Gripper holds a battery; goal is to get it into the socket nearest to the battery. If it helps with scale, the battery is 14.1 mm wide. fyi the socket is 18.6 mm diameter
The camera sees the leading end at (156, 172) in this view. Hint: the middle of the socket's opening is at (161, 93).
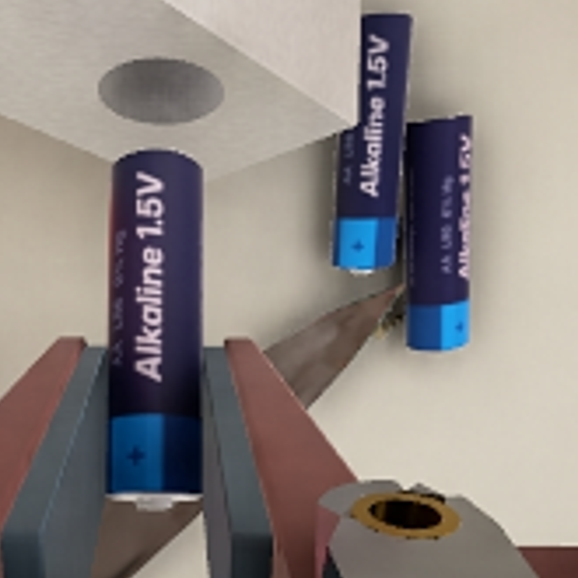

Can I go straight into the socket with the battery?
No. Swing the battery's back end 5.5° away from the viewer, pivoting on its leading end. Then push it straight in.
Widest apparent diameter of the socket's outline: 126 px
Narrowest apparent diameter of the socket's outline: 66 px
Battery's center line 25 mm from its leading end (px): (155, 334)
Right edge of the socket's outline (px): (224, 96)
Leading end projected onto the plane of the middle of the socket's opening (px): (158, 99)
